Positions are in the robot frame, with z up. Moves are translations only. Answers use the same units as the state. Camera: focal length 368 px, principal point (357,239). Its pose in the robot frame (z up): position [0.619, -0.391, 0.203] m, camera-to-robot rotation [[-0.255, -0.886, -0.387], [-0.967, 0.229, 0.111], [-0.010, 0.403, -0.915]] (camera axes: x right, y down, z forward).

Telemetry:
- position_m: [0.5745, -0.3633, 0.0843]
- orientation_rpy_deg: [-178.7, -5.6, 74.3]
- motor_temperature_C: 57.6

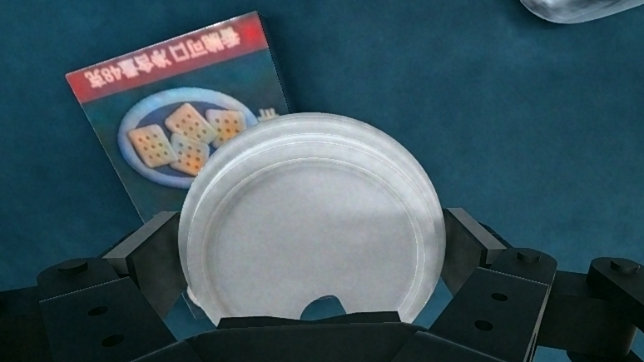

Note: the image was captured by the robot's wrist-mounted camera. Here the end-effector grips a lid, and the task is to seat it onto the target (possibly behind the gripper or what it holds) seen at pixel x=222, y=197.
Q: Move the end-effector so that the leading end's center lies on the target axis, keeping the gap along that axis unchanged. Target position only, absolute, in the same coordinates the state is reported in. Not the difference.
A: [0.5828, -0.3055, 0.0843]
